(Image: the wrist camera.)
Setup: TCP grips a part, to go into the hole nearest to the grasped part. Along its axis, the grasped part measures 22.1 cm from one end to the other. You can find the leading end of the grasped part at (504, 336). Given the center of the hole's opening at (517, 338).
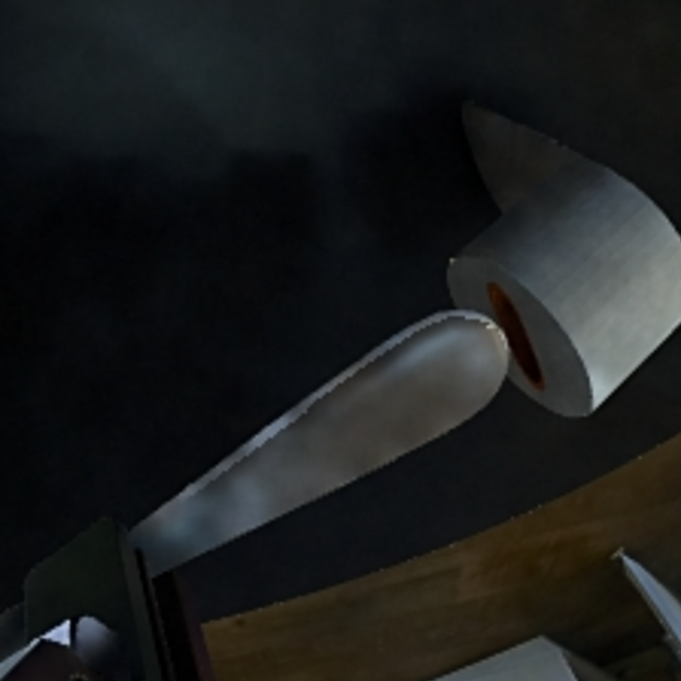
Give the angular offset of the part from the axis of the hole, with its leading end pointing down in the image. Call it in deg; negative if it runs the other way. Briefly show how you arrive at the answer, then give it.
Leading end at (504, 336)
50 mm back along its center line: (236, 497)
If it were straight, that would be at (263, 549)
The difference has a component of 59.4 px up in the image
At about 6.43 px/mm, that's 59.4 / 6.43 = 9.2 mm
Its rear end leans asin(9.2 / 50) = 11° that way, so its leading end points down in the image
Answer: 11
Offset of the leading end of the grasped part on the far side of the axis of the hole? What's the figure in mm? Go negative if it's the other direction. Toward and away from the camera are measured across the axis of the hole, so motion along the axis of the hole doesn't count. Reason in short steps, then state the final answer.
Leading end at (504, 336), hole at (517, 338)
Gap along the axis ≈ 8.8 mm
Pushed straight in, it lands at (540, 303)
Its miss has a component of 40.9 px towards the camera
Scale that way ≈ 2.3 px/mm
Offset = 40.9 / 2.3 = 17.8 mm
Answer: -17.8
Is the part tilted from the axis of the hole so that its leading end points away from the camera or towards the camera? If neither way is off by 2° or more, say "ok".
Towards
